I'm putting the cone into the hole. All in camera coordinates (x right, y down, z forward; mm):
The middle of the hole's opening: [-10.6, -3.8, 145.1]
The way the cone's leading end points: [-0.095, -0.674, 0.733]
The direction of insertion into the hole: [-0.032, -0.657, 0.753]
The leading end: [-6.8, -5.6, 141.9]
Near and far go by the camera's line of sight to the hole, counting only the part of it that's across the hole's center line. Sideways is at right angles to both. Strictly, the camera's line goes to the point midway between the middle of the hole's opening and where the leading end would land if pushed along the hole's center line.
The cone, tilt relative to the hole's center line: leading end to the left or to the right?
left
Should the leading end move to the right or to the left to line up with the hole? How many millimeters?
left, 4 mm
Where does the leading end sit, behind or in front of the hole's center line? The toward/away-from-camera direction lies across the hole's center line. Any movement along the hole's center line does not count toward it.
in front
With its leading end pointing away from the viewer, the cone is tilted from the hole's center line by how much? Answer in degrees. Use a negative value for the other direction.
-1
